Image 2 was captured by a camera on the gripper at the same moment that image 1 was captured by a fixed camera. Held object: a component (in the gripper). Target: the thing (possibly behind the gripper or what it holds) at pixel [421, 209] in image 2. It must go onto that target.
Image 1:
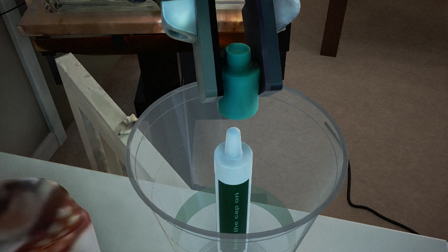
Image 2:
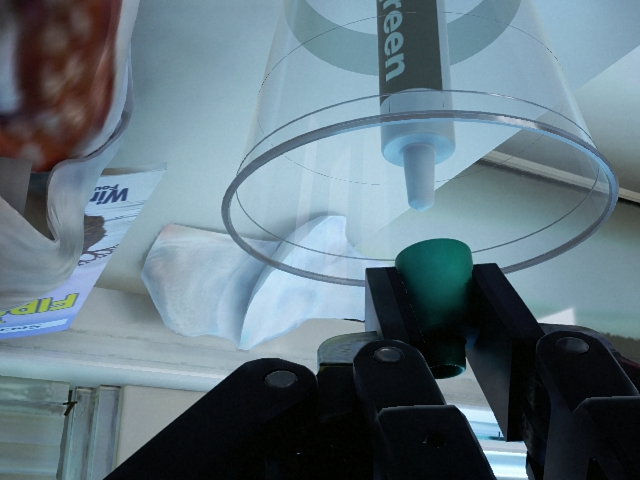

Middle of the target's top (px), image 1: (233, 129)
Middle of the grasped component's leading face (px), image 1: (237, 107)
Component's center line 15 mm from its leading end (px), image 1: (237, 77)
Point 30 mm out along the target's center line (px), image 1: (234, 73)
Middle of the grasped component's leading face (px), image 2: (432, 255)
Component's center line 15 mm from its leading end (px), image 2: (437, 316)
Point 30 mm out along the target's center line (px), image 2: (429, 333)
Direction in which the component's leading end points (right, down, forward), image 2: [-0.01, -0.88, 0.48]
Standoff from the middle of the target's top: 12 mm
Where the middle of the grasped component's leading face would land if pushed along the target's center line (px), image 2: (428, 208)
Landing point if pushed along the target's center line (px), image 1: (236, 128)
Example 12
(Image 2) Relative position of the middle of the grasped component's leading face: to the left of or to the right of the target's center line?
Right
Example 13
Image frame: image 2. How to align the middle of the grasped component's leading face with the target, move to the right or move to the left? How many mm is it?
Left, 2 mm
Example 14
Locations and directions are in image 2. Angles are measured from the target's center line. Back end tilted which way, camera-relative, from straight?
Toward the camera.
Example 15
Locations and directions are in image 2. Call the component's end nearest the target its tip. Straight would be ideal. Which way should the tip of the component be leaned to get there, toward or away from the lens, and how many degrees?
Toward the lens, 5°
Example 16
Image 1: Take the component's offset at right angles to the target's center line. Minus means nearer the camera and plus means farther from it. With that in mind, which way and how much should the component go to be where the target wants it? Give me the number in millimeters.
-1 mm
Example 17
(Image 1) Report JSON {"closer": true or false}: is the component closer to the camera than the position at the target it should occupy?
{"closer": false}
